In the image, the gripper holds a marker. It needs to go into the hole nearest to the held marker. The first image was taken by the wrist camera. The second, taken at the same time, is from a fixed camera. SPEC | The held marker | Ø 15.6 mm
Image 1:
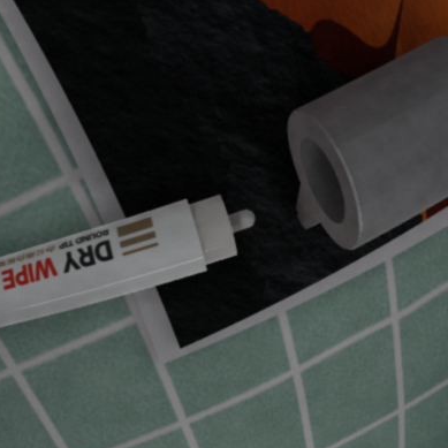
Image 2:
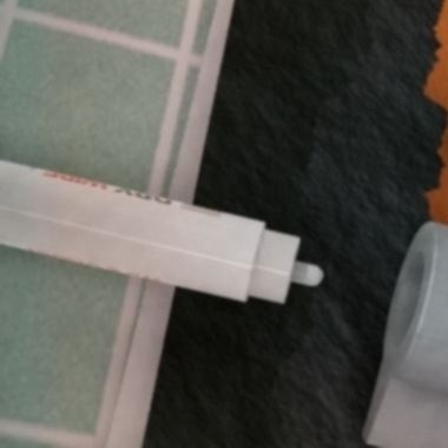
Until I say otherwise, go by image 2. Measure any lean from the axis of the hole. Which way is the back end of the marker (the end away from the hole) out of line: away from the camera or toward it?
Away from the camera

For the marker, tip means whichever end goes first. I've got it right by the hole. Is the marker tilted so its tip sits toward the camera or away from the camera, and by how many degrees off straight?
Tip toward the camera, 9°

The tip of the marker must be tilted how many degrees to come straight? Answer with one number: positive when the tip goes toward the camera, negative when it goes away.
-9°
